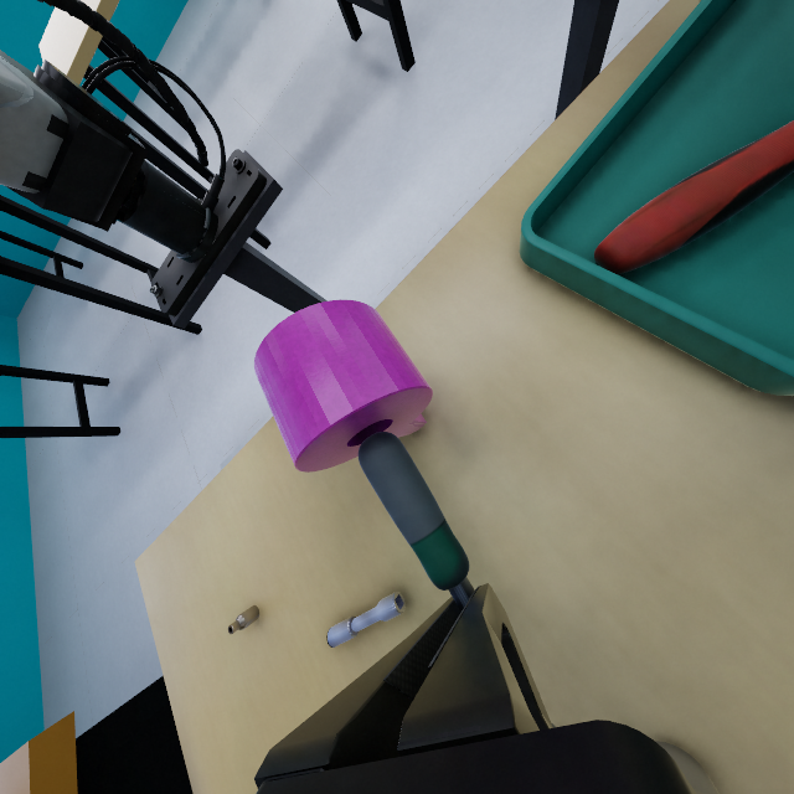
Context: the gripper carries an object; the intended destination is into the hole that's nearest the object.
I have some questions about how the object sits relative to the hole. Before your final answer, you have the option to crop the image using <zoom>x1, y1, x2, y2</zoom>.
<zoom>230, 310, 500, 580</zoom>
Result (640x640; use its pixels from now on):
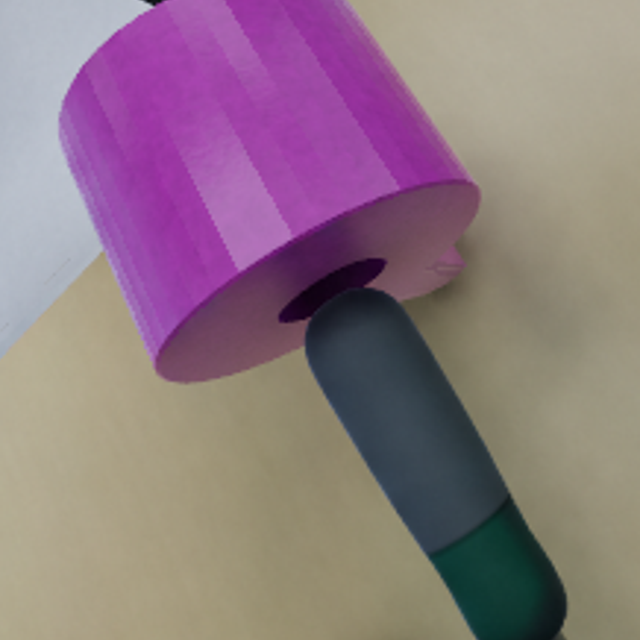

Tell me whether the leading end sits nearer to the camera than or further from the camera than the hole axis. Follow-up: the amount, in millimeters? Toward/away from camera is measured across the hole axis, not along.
Can't tell exactly from this view: somewhere between 11.0 mm nearer and 0.0 mm. A closer look or another angle would help.

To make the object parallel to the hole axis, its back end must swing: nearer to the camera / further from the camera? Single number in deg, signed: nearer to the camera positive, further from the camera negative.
1

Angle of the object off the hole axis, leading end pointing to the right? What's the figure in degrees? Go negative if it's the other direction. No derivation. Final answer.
-1

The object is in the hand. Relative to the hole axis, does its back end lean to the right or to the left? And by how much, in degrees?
right, 1°

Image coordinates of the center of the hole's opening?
(334, 290)

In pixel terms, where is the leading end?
(336, 298)

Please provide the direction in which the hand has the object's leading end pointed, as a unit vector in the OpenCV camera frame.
[-0.52, -0.80, 0.30]

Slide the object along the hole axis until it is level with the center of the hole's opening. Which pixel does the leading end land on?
(331, 290)
